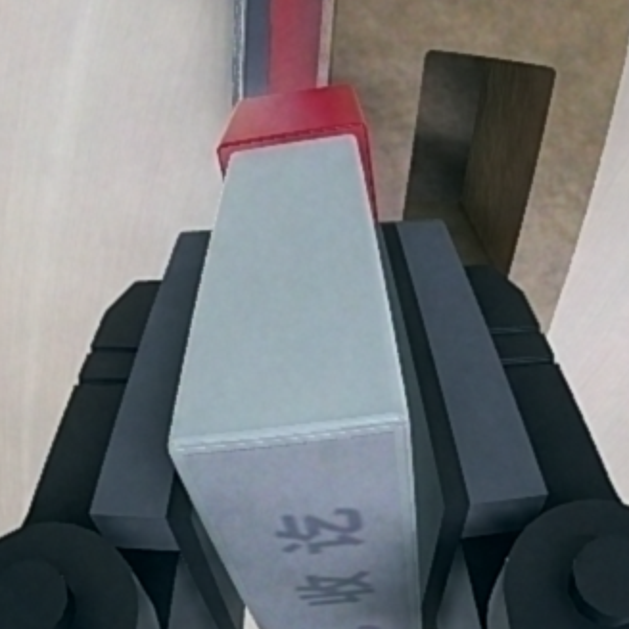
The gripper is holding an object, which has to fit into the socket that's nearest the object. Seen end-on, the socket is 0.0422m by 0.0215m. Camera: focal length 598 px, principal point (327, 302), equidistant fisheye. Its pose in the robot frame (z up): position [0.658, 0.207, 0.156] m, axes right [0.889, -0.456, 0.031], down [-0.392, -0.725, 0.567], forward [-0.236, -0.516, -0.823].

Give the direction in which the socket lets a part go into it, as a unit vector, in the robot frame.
[0.00, 0.00, -1.00]
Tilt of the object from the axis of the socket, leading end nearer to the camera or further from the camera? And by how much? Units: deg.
Further, 1.3 degrees
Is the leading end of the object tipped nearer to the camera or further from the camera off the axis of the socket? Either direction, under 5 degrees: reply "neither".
neither
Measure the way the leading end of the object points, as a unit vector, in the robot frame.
[-0.01, -0.02, -1.00]
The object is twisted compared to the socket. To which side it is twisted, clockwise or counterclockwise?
Counterclockwise
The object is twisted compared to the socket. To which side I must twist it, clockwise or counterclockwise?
Clockwise
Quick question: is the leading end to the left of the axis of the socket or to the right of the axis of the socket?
Left
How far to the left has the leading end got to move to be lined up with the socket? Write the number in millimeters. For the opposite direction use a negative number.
-25.7
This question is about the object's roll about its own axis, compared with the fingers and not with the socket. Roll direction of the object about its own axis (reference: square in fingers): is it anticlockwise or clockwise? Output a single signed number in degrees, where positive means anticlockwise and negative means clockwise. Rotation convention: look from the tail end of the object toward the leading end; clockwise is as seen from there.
6.3
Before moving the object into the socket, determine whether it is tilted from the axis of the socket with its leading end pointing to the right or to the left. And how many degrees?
Left, 0.7 degrees
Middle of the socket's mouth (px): (471, 182)
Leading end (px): (313, 207)
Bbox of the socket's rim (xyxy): [391, 48, 557, 291]
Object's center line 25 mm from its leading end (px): (315, 290)
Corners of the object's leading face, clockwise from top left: (235, 100), (352, 82), (379, 300), (280, 313)
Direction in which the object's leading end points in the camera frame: [-0.03, -0.55, 0.84]
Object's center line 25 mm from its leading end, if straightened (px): (315, 295)
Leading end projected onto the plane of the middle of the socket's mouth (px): (312, 198)
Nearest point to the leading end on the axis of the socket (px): (476, 189)
